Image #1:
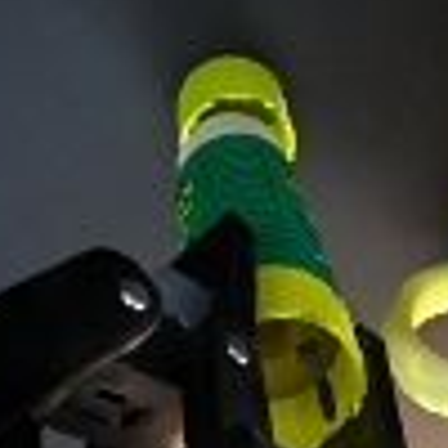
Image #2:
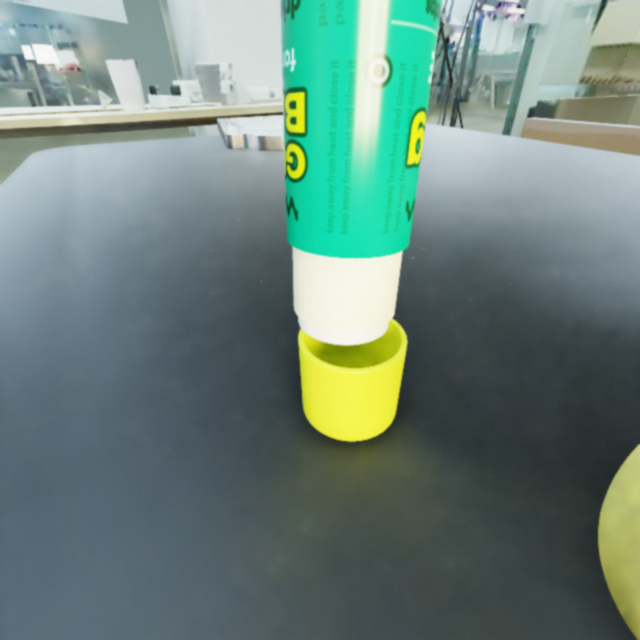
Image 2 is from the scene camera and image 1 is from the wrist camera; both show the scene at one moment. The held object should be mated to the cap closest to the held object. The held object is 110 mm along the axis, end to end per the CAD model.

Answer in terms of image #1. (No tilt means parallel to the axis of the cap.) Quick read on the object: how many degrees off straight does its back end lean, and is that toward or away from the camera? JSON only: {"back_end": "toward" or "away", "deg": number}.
{"back_end": "toward", "deg": 6}
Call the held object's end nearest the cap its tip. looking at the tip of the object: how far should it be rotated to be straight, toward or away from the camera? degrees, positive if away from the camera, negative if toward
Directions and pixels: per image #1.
-6°
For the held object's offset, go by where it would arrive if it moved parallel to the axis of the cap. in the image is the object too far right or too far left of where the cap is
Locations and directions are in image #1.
too far left
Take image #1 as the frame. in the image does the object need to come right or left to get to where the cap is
right
